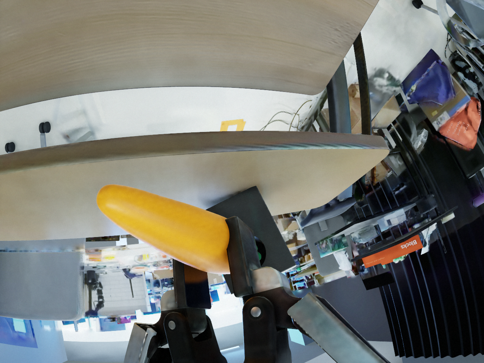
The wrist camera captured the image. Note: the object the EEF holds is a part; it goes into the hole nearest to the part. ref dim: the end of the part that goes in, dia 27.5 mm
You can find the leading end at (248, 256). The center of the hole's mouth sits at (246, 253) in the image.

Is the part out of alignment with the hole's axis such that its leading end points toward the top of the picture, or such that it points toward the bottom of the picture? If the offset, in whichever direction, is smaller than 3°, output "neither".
neither
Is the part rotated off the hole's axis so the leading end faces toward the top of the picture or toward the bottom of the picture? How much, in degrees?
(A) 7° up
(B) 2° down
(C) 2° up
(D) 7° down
B
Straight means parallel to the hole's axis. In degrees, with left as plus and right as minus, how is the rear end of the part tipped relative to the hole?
+7°
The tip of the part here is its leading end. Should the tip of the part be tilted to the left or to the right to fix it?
The tip should be tilted to the left.
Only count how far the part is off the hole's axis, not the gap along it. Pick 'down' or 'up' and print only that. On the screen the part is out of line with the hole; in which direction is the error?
down
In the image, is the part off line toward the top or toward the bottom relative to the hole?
Toward the bottom
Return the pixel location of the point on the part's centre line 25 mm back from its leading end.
(236, 252)
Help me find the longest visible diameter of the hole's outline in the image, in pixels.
39
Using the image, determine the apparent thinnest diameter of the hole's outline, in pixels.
38
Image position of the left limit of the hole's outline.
(227, 253)
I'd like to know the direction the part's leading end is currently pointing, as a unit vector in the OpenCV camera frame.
[0.34, 0.41, 0.85]
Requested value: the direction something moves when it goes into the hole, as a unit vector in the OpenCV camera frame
[0.21, 0.39, 0.89]
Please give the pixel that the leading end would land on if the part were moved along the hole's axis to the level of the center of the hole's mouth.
(249, 256)
